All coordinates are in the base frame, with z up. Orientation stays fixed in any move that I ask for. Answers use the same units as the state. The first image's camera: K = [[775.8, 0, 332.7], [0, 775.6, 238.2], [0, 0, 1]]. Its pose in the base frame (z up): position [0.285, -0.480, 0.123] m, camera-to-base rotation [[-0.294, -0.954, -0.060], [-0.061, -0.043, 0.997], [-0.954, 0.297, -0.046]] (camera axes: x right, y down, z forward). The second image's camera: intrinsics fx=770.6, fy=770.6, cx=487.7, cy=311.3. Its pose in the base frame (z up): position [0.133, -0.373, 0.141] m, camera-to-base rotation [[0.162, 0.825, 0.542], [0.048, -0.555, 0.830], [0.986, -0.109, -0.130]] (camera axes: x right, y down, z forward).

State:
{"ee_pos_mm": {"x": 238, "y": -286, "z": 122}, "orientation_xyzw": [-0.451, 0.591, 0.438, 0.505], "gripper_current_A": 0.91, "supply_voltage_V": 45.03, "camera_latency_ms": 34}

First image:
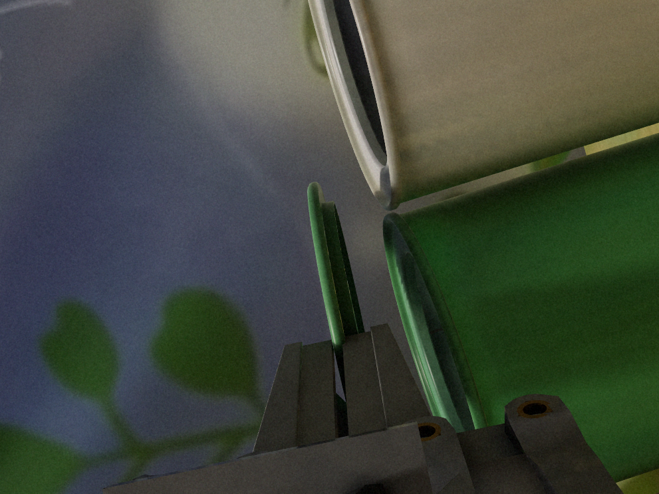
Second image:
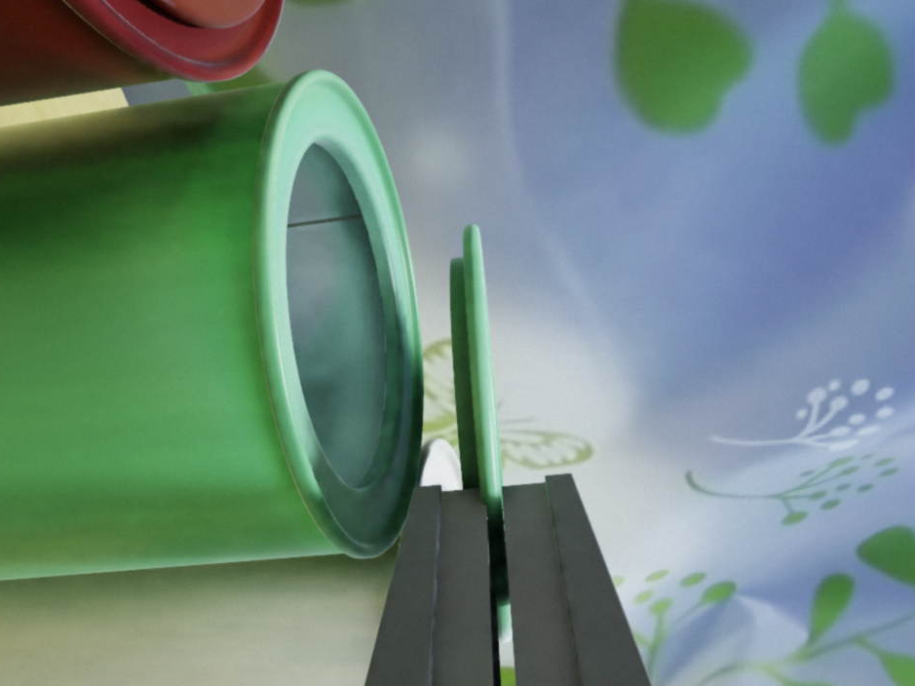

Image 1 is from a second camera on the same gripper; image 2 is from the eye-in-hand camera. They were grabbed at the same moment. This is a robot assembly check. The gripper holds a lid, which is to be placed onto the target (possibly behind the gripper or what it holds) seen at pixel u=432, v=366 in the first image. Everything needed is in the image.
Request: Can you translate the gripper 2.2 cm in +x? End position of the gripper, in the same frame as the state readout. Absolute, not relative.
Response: {"x": 260, "y": -286, "z": 122}
